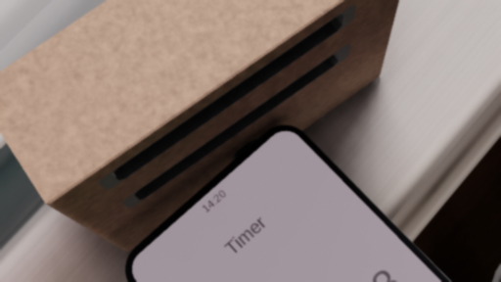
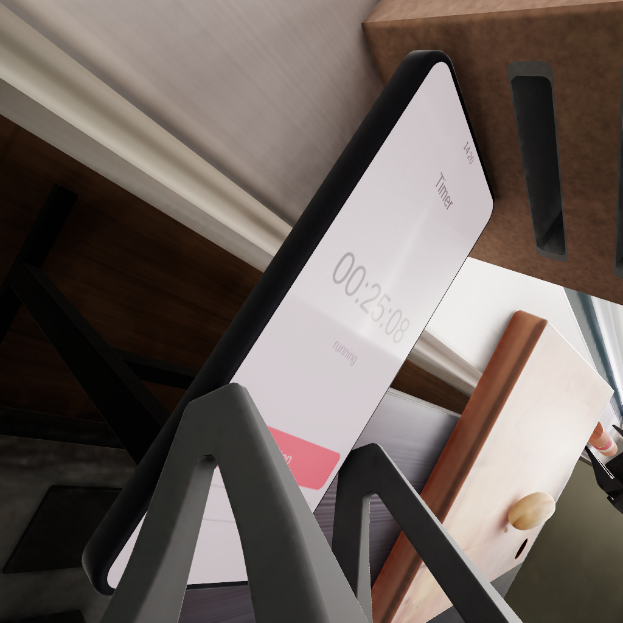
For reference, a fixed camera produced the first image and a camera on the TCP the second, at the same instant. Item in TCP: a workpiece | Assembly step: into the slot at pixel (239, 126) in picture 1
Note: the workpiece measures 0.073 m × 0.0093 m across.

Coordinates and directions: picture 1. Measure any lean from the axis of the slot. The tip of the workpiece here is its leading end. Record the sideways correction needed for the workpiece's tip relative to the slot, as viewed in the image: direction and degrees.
Right, 7°
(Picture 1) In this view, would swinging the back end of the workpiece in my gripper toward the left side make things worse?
No
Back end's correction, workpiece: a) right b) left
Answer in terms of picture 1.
b
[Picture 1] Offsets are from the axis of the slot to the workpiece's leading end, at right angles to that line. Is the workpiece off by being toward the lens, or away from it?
Away from the lens, 19 mm.
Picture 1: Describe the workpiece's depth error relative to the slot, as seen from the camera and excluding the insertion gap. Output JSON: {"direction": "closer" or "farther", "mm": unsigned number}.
{"direction": "farther", "mm": 19}
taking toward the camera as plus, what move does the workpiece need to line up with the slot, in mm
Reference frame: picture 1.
+19 mm
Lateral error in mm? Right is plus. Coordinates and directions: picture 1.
-21 mm
